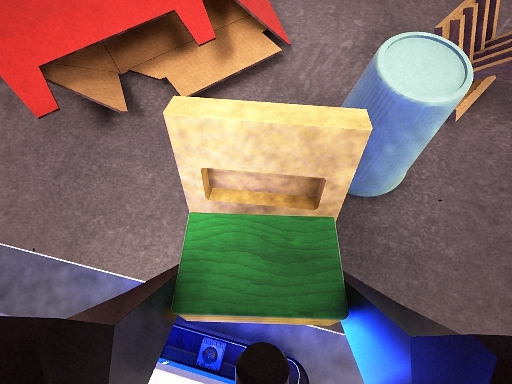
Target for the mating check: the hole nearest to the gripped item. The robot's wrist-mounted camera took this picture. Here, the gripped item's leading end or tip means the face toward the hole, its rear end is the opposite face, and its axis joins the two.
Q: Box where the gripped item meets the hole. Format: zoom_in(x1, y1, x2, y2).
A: zoom_in(80, 94, 370, 384)
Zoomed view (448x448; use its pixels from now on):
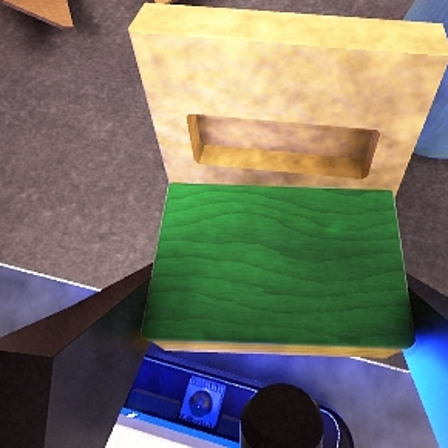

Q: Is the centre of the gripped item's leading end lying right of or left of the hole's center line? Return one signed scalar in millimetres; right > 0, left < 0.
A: 2.1

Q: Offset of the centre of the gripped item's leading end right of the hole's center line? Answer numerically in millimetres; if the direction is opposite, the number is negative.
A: 2.1

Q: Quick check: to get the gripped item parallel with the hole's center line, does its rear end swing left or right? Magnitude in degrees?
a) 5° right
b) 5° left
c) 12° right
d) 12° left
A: b

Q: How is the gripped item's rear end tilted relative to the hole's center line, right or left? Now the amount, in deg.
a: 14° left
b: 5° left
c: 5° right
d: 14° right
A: c

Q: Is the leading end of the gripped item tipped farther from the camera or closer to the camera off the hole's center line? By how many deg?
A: closer, 10°

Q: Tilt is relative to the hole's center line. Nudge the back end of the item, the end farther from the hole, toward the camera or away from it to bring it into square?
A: Toward the camera

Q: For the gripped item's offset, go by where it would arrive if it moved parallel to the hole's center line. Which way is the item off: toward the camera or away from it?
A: Toward the camera, 4.5 mm.
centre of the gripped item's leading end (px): (279, 202)
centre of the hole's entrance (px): (280, 148)
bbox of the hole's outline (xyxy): [185, 113, 381, 179]
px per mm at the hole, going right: 2.5
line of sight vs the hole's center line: 47°
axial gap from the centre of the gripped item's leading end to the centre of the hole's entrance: 29.6 mm
